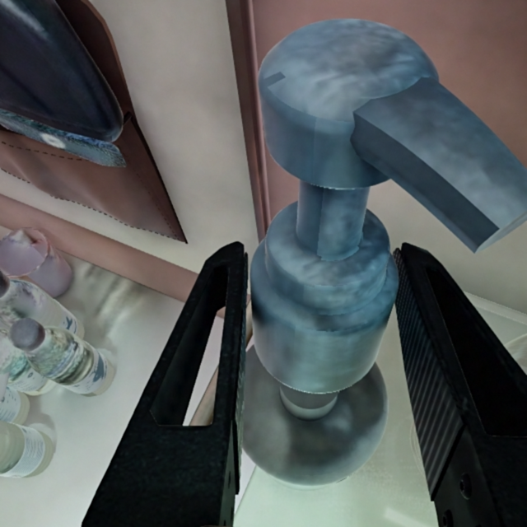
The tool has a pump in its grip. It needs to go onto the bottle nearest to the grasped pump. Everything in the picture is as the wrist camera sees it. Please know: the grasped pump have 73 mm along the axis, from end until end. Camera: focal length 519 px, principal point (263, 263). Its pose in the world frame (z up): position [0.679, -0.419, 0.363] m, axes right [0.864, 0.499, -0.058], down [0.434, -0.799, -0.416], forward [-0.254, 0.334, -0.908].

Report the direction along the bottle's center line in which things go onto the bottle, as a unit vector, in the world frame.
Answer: [0.00, 0.00, -1.00]
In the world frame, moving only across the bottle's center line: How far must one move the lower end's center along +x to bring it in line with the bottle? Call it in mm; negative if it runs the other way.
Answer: -2.8
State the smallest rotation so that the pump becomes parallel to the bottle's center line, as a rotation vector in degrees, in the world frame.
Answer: [13, 5, 0]
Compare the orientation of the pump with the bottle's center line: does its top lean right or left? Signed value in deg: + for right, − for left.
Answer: 2
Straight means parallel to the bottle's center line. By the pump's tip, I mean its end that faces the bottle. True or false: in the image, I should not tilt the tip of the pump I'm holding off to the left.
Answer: True
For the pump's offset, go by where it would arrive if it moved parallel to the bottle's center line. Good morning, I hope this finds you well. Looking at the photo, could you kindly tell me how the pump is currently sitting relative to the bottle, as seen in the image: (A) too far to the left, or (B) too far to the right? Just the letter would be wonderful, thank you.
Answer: A
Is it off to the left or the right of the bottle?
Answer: left
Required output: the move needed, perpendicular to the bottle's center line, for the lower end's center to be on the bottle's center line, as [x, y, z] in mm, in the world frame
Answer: [-2.8, 6.5, 0.0]
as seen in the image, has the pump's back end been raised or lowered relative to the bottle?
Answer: it's been raised.
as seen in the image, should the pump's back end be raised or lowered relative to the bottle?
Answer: it should be lowered.
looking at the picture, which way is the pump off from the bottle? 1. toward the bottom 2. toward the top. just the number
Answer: 1
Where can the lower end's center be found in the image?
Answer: (315, 336)
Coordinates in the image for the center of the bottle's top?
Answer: (310, 377)
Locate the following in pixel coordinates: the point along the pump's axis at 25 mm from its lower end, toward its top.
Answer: (323, 272)
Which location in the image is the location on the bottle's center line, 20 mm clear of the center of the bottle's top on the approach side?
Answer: (311, 364)
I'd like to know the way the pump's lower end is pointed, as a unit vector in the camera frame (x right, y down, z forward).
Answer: [0.02, 0.62, 0.78]
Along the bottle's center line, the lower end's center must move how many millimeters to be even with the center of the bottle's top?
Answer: Unclear when looking along the axis: about 65 to 86 mm. A side view would help.
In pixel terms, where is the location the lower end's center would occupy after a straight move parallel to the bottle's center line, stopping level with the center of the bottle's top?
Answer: (308, 396)
